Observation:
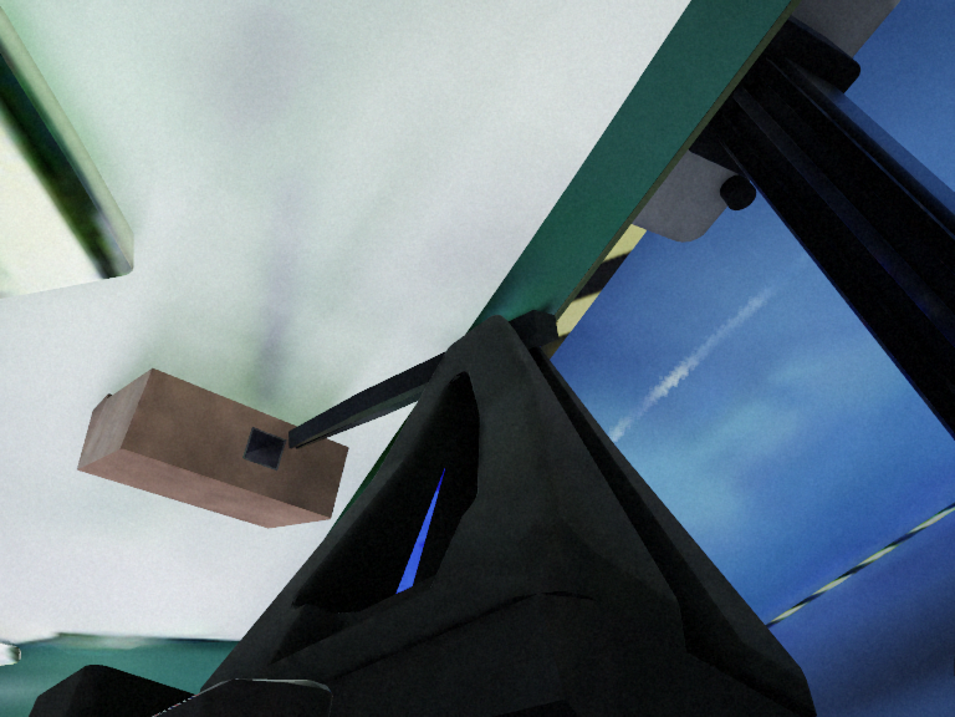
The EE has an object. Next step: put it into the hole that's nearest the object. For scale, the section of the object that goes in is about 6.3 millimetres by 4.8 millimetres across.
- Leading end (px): (293, 440)
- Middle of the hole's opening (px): (264, 448)
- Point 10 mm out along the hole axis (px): (280, 443)
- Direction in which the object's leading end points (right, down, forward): [-0.68, 0.31, 0.66]
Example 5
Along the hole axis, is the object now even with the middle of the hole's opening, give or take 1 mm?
No
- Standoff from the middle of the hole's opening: 27.2 mm
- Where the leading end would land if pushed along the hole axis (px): (249, 454)
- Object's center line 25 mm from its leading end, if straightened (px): (341, 424)
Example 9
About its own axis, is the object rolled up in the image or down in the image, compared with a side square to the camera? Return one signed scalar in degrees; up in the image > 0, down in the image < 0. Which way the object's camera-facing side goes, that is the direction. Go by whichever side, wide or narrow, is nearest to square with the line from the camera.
25
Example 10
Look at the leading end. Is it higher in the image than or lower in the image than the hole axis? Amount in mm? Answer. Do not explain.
0.2 mm lower
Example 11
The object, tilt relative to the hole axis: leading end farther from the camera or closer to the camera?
Closer
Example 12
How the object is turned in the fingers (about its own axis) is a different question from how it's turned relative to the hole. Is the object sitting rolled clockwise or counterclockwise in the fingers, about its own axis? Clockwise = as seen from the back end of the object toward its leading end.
Counterclockwise
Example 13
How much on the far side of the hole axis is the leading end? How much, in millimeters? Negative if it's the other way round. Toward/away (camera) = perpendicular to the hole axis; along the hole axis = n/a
-5.2
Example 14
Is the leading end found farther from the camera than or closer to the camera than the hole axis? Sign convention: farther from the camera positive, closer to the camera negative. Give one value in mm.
-5.2
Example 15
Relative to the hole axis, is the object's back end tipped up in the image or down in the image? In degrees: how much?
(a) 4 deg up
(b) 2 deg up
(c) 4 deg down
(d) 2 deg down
a
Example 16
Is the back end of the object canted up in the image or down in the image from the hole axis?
Up
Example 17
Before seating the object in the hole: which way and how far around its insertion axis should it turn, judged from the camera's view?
clockwise 17°
